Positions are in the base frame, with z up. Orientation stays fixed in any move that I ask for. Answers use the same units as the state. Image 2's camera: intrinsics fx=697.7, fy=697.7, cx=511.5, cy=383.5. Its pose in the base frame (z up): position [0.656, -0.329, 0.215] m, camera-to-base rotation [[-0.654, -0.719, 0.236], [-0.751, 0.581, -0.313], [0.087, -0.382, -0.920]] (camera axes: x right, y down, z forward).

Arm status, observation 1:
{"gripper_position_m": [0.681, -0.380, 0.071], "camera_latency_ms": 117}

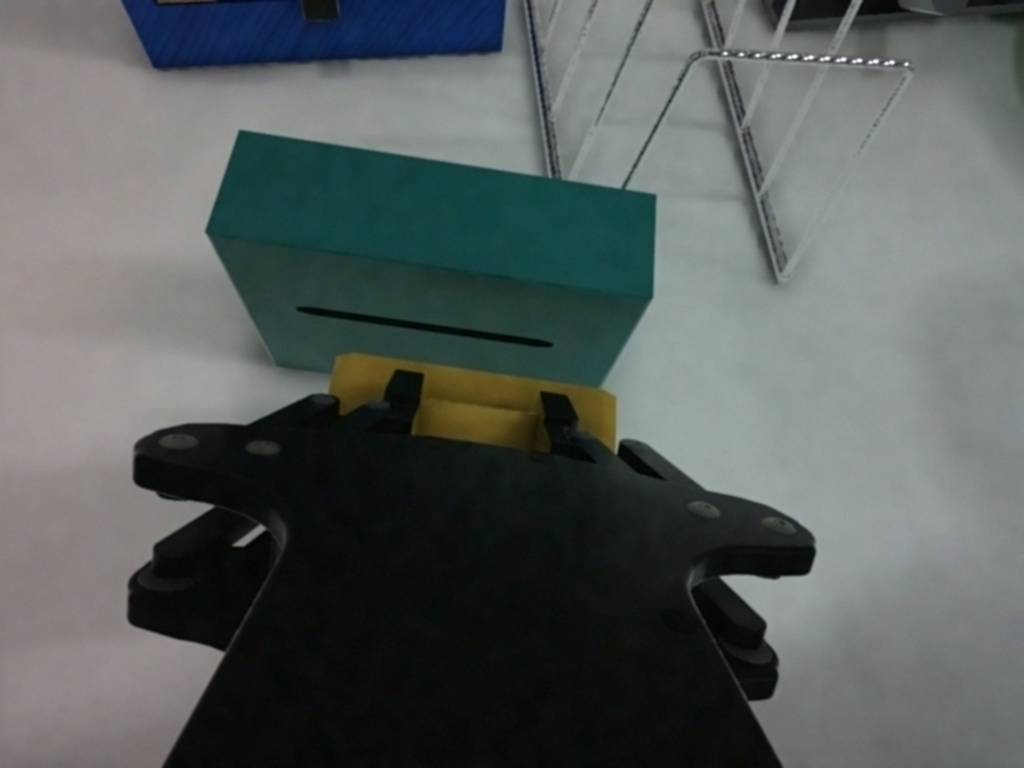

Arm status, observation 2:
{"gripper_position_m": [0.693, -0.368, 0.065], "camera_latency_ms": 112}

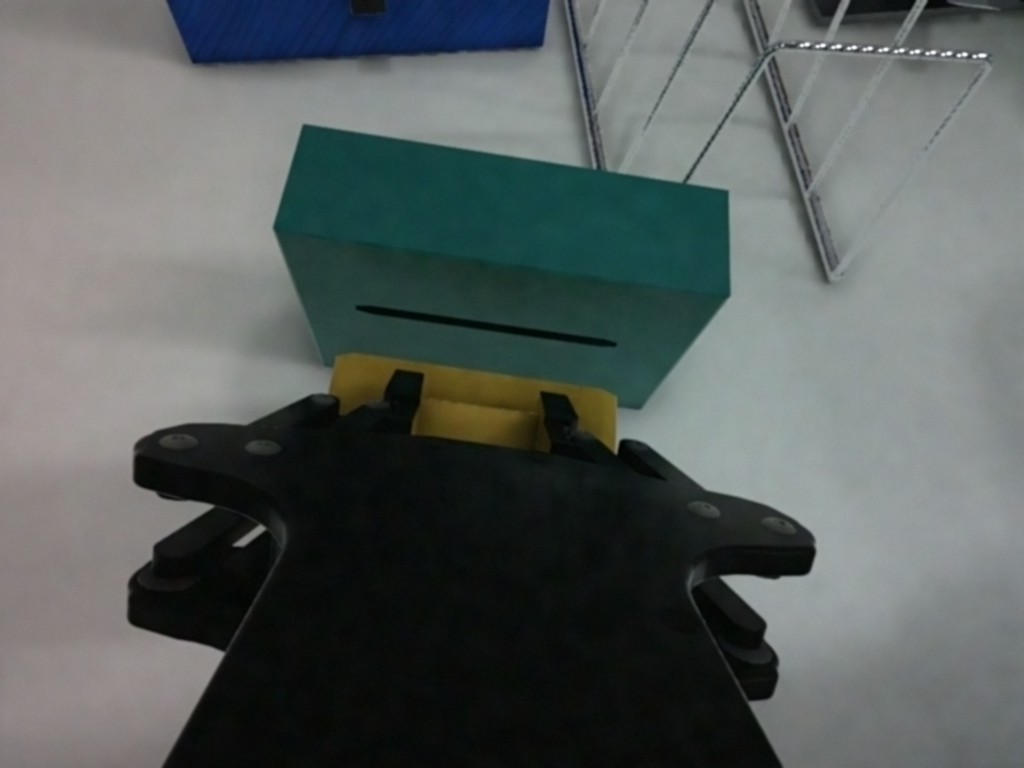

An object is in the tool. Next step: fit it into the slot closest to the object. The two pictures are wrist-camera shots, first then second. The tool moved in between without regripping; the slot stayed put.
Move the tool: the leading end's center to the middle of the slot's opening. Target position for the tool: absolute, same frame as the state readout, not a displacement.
[0.705, -0.381, 0.058]

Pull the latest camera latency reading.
112 ms

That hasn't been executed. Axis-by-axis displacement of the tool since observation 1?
[0.012, 0.012, -0.006]

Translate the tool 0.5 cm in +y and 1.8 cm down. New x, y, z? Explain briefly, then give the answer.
Now at [0.693, -0.368, 0.065]
Move by [0.000, 0.005, -0.018]
x: 0.693 + 0.000 = 0.693
y: -0.368 + 0.005 = -0.363
z: 0.065 - 0.018 = 0.047
Answer: [0.693, -0.363, 0.047]
